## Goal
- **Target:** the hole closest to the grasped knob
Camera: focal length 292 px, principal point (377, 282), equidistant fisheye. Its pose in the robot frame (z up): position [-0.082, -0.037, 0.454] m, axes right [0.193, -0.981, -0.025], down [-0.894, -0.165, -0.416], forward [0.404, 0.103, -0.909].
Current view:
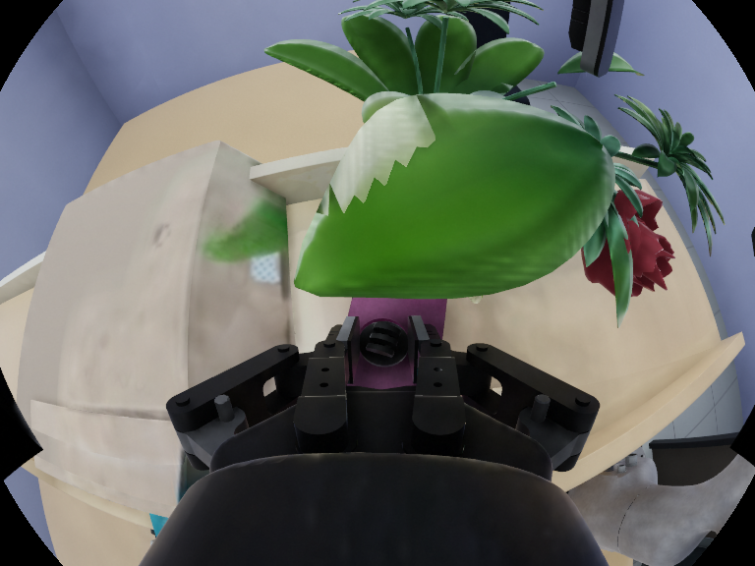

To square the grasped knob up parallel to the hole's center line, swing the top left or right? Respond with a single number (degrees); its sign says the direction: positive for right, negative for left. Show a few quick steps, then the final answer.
Lower end at (383, 345)
20 mm back along its center line: (383, 337)
If it were straight, that would be at (383, 337)
The difference has a component of 0.3 px left
At about 1.92 px/mm, that's 0.3 / 1.92 = 0.2 mm
Its top leans asin(0.2 / 20) = 1° that way, so its lower end points right
=> 1
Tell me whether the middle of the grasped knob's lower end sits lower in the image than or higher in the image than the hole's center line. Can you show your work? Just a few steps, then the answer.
Lower end at (383, 345), hole at (382, 340)
Gap along the axis ≈ 1.0 mm
Pushed straight in, it lands at (383, 346)
Its miss has a component of 6.0 px toward the bottom of the picture
Scale that way ≈ 1.64 px/mm
Offset = 6.0 / 1.64 = 3.7 mm
=> lower
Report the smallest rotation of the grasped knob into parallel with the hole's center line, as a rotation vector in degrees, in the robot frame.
[1, -1, 0]
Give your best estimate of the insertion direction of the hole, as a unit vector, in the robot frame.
[0.00, 0.00, -1.00]
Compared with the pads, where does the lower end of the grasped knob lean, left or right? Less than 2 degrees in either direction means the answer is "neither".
neither
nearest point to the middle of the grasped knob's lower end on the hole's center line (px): (382, 339)
